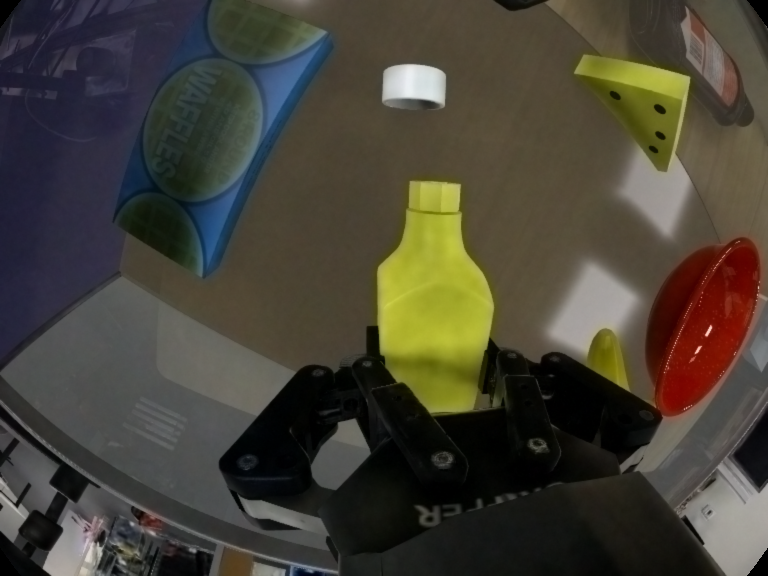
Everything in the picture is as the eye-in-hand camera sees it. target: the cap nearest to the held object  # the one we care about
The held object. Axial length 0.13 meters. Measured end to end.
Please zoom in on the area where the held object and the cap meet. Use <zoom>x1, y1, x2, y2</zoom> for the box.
<zoom>290, 40, 630, 380</zoom>
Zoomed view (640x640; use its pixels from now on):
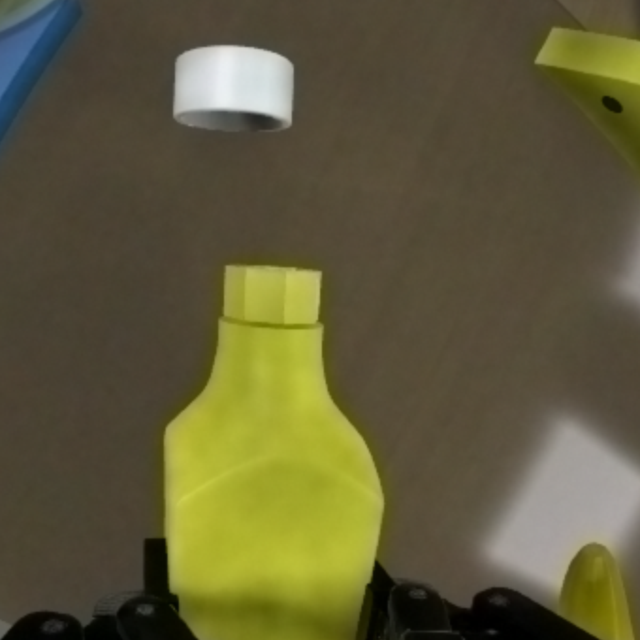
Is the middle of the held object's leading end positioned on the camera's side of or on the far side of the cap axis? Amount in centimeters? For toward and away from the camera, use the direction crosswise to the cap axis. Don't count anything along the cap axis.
Can't tell exactly from this view: somewhere between 1.20 cm to the camera's side and 0.20 cm to the camera's side. A closer look or another angle would help.
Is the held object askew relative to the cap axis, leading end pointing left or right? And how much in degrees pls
left, 1 deg
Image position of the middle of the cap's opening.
(232, 121)
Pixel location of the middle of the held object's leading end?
(274, 267)
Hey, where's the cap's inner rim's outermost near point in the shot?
(230, 110)
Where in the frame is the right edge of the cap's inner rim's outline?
(284, 124)
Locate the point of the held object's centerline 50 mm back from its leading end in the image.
(262, 476)
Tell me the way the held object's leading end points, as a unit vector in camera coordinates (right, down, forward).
[0.02, -0.93, -0.37]
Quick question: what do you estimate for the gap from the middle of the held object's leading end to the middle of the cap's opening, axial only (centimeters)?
3.36 cm
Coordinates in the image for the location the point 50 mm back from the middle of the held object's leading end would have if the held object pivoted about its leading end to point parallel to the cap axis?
(258, 476)
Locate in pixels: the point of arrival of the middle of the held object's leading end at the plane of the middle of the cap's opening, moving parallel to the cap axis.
(280, 120)
